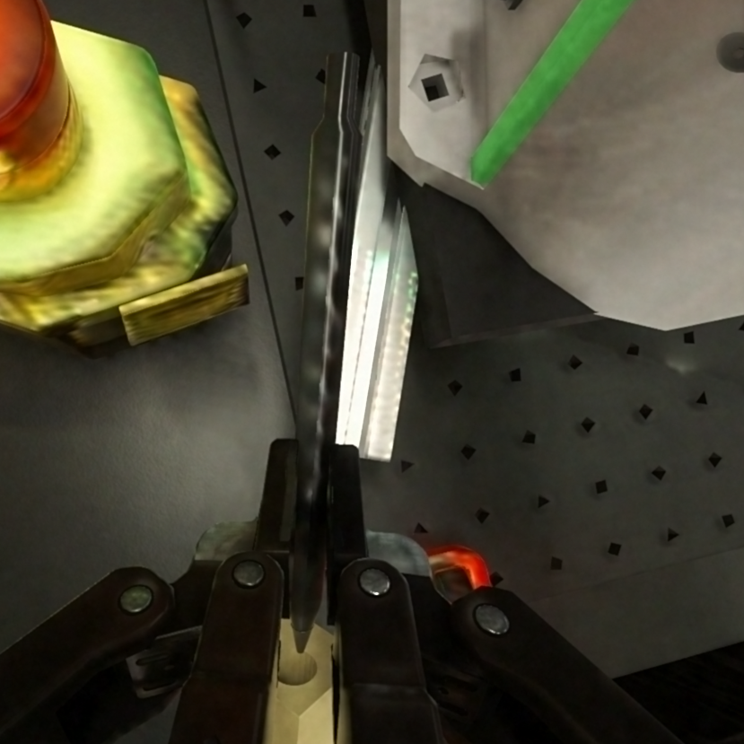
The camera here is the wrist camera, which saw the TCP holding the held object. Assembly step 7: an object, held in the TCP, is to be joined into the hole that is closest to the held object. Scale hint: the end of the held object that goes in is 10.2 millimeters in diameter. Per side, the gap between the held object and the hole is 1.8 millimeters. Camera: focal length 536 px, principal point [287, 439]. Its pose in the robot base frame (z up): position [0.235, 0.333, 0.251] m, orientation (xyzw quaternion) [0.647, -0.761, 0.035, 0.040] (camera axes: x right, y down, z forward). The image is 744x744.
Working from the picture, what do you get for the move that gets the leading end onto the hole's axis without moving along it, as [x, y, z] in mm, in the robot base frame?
[-0.7, 2.4, 2.5]
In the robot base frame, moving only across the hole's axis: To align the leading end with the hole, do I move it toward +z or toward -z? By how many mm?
3 mm +z
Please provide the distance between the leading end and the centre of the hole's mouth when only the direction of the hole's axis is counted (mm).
3
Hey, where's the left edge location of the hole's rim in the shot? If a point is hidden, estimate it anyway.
[268, 663]
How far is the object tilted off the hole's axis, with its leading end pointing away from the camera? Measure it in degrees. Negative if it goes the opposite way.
0
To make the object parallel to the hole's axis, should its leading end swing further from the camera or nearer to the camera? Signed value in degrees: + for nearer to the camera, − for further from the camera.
0
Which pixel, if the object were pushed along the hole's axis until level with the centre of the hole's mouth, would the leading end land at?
[299, 658]
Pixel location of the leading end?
[300, 650]
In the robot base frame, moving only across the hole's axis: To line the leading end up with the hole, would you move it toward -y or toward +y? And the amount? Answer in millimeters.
2 mm +y
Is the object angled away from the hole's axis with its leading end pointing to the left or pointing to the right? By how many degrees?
0 deg
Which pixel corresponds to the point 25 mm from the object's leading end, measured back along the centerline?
[305, 580]
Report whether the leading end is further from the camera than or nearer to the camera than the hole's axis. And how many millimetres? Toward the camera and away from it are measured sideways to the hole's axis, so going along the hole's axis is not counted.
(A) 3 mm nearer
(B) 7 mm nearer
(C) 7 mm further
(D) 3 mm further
D
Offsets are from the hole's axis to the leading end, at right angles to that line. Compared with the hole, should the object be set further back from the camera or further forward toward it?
Further forward
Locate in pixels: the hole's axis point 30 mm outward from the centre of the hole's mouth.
[299, 579]
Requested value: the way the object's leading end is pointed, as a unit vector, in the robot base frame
[-0.91, 0.15, -0.39]
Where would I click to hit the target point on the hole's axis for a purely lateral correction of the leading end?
[293, 658]
